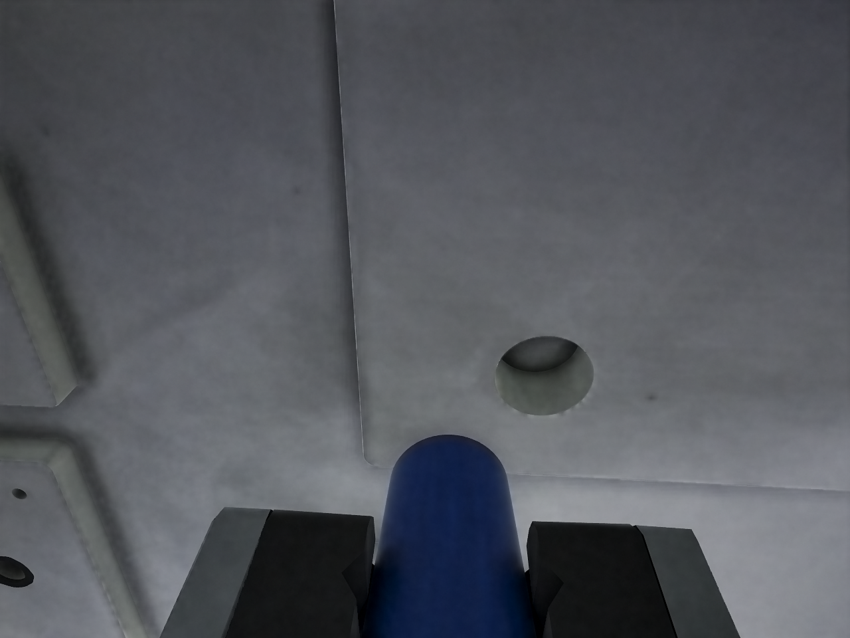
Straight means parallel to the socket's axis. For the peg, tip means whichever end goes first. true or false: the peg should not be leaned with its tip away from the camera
true
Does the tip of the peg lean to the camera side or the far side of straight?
It leans to the far side, by 15°.
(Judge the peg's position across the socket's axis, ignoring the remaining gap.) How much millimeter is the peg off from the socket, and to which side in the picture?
16 mm to the left
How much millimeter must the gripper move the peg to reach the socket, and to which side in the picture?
16 mm to the right
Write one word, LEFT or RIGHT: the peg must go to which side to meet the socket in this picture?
RIGHT
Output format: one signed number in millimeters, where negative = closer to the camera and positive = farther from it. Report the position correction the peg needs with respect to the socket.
3
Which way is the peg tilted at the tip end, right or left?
Left
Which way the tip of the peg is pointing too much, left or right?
It points too much to the left.
